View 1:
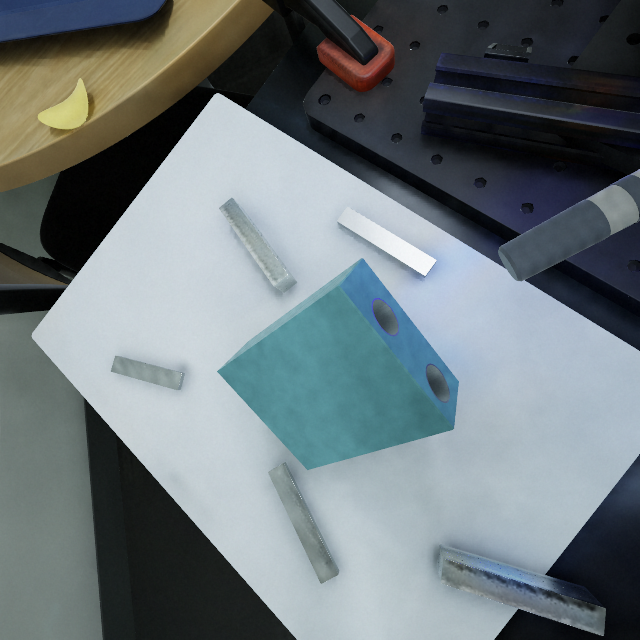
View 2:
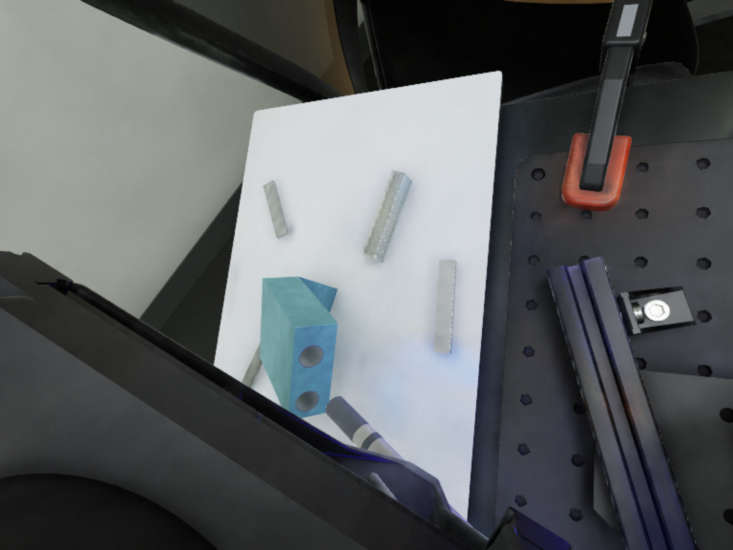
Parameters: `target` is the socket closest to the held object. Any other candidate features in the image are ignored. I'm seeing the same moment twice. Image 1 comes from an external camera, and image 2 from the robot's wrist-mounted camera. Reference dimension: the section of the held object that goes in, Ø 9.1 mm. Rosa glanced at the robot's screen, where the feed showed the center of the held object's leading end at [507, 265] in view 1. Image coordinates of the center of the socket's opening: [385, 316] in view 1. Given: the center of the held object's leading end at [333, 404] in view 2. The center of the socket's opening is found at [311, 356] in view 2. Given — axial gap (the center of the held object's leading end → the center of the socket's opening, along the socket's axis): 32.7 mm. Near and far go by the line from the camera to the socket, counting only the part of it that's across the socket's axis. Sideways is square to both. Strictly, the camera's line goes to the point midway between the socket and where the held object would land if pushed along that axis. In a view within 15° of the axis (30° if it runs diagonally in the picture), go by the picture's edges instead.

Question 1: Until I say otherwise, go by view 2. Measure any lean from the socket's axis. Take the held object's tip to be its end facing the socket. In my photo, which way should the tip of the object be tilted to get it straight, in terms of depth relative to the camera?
Away from the camera
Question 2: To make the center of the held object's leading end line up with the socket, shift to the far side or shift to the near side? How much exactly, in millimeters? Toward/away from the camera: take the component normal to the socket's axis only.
near side, 2.0 mm
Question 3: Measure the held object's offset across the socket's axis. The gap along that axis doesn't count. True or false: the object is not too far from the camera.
False
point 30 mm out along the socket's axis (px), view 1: [488, 258]
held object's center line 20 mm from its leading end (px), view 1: [605, 213]
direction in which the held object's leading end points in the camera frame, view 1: [-0.81, 0.48, 0.35]
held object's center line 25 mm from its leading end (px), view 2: [373, 445]
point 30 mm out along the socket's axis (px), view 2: [335, 393]
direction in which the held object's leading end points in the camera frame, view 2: [-0.64, -0.41, 0.65]
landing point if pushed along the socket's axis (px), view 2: [307, 362]
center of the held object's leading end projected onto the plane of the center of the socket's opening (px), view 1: [391, 327]
